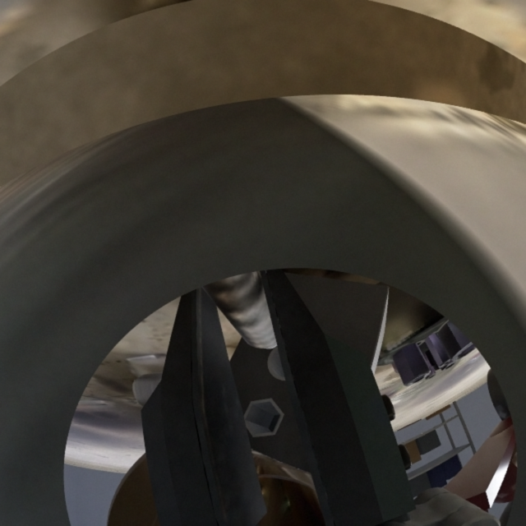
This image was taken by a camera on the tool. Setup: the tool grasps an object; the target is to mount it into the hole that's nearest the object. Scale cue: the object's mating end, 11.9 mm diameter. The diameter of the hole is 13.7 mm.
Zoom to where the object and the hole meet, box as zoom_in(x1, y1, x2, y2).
zoom_in(170, 220, 360, 410)
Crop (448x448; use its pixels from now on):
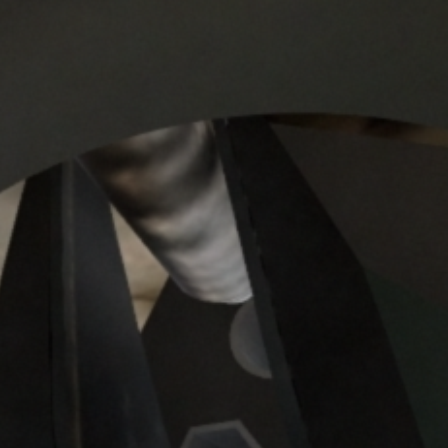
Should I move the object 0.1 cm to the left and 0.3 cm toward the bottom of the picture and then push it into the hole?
No. That move goes the wrong way. Move the object 0.1 cm to the left and 0.3 cm toward the top of the picture. Then guide it straight in.
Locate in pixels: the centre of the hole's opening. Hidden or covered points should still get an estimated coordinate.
[277, 331]
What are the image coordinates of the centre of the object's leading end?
[238, 284]
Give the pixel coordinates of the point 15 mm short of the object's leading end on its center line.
[199, 225]
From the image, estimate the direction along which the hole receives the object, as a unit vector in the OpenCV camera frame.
[0.33, 0.65, 0.69]
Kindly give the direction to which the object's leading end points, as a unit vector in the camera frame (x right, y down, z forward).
[0.31, 0.66, 0.69]
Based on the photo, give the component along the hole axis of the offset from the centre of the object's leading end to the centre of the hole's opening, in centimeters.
2.4
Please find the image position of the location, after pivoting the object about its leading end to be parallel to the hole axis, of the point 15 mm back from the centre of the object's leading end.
[196, 227]
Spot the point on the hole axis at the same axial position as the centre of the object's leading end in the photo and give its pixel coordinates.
[230, 267]
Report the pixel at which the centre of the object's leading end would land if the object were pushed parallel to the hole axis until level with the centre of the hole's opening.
[284, 345]
